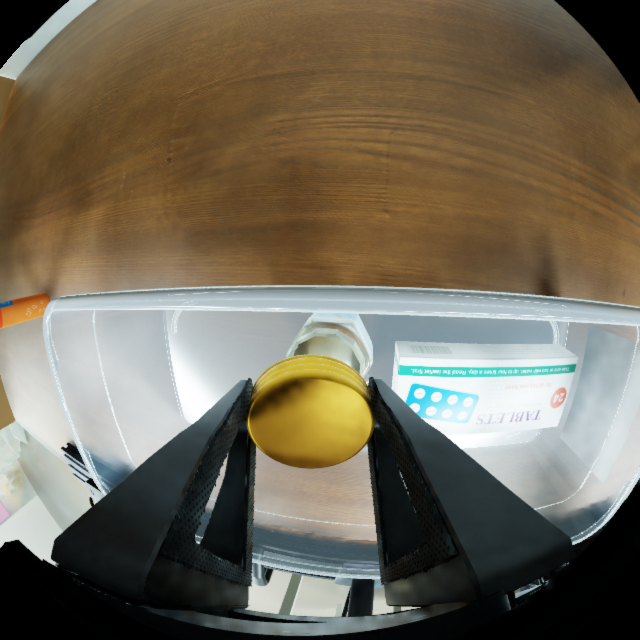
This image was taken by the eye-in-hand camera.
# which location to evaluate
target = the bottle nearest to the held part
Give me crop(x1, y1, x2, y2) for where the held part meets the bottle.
crop(170, 300, 370, 500)
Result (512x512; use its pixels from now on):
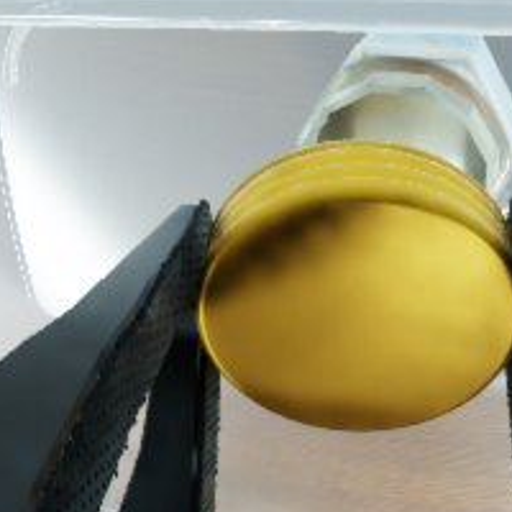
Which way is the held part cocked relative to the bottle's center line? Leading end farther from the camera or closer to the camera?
closer
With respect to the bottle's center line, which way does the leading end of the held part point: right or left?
left
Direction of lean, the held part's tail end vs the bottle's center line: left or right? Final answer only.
right
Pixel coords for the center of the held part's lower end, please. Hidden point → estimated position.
(360, 274)
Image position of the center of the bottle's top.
(394, 180)
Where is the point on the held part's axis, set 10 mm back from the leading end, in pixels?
(360, 324)
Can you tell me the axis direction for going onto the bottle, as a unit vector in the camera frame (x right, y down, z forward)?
[0.16, -0.22, 0.96]
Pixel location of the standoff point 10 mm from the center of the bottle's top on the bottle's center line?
(385, 204)
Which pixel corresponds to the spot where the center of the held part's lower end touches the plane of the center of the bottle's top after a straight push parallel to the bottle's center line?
(397, 179)
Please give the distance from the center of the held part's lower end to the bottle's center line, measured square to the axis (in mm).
0.4
